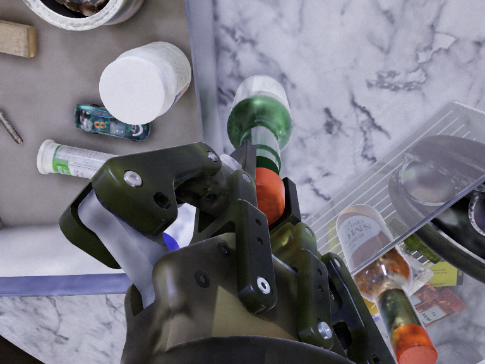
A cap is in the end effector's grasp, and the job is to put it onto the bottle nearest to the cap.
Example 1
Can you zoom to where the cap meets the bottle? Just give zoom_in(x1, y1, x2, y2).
zoom_in(200, 110, 310, 220)
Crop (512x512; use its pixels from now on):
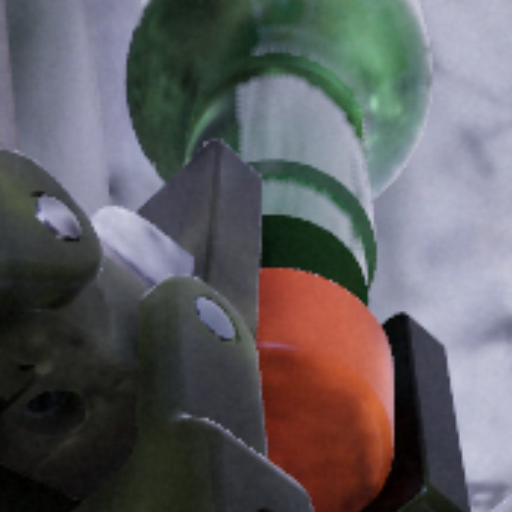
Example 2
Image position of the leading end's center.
(273, 368)
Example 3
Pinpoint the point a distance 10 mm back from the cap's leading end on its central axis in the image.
(268, 422)
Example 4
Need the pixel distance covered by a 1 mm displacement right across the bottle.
8.6
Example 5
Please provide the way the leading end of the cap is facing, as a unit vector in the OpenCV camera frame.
[0.09, -0.54, 0.84]
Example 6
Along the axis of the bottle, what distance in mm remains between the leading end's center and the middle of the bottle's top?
16 mm
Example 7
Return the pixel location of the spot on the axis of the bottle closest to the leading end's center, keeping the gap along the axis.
(270, 367)
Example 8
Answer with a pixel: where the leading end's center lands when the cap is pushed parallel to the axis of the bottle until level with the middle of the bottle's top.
(274, 305)
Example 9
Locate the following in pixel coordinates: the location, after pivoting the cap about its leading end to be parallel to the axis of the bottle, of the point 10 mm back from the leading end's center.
(272, 411)
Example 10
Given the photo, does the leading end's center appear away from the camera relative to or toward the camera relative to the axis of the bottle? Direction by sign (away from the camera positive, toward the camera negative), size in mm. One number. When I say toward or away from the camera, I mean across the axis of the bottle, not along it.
0
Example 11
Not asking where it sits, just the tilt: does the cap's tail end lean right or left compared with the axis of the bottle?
left
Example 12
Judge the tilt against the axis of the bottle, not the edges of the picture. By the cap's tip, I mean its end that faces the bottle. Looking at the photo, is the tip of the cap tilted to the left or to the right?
To the right.
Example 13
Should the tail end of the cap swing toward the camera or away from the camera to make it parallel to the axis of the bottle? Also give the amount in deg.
toward, 7.3°
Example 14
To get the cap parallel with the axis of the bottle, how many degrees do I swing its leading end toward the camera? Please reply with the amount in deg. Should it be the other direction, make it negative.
-7.3
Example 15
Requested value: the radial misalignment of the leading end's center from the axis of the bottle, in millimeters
0 mm
